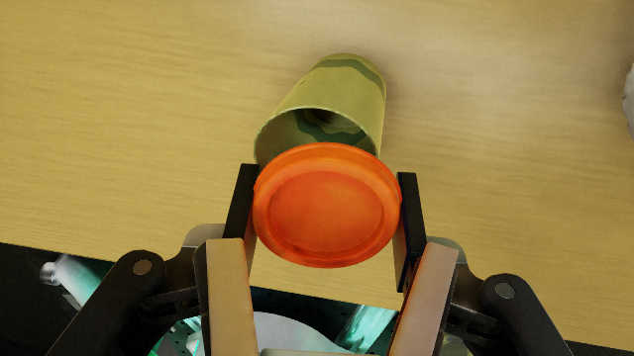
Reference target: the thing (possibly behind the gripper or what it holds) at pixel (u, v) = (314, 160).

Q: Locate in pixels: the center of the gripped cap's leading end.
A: (324,205)
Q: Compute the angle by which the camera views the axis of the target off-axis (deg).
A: 41.5
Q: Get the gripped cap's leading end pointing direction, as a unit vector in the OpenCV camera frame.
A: [0.07, -0.61, 0.79]
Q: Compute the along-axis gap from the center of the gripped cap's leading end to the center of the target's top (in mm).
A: 12
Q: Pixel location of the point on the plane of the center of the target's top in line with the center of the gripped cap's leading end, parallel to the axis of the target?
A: (330,182)
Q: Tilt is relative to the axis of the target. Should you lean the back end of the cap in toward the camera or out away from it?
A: away
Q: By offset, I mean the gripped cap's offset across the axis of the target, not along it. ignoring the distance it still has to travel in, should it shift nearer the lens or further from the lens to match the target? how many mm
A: nearer the lens, 9 mm
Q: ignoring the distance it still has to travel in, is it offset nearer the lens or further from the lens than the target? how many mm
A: further from the lens, 9 mm
